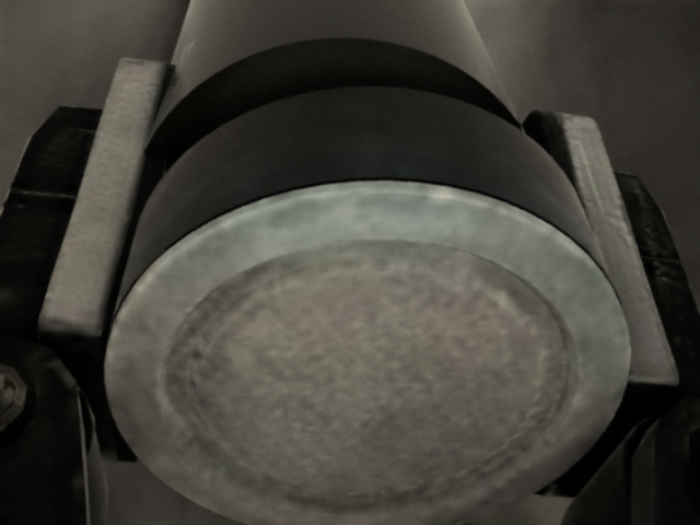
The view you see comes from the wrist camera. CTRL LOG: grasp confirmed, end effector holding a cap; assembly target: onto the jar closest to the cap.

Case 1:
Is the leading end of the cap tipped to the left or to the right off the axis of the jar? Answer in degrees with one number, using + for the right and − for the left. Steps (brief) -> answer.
Leading end at [361, 289]
10 mm back along its center line: [367, 373]
If it were straight, that would be at [369, 366]
The difference has a component of 2.1 px to the left
At about 12.53 px/mm, that's 2.1 / 12.53 = 0.2 mm
Its back end leans asin(0.2 / 10) = 1° that way, so its leading end points to the right
Answer: 1

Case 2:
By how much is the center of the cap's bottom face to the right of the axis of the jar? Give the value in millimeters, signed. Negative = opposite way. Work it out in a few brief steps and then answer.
Leading end at [361, 289], jar at [339, 236]
Gap along the axis ≈ 8.7 mm
Pushed straight on, it lands at [356, 234]
Its miss has a component of 17.6 px to the right
Scale that way ≈ 10.24 px/mm
Offset = 17.6 / 10.24 = 1.7 mm
Answer: 1.7

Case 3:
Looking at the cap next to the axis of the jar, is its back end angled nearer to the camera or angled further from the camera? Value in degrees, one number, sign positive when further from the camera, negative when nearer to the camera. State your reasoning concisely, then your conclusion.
Leading end at [361, 289]
10 mm back along its center line: [367, 373]
If it were straight, that would be at [369, 366]
The difference has a component of 7.1 px further from the camera
At about 9.11 px/mm, that's 7.1 / 9.11 = 0.8 mm
Its back end leans asin(0.8 / 10) = 5° that way, so its leading end points nearer to the camera
Answer: 5
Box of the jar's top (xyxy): [128, 37, 543, 384]
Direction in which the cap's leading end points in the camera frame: [-0.03, -0.65, 0.76]
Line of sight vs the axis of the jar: 35 degrees
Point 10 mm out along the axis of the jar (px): [343, 301]
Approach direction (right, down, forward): [-0.05, -0.59, 0.80]
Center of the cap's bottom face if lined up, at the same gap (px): [342, 291]
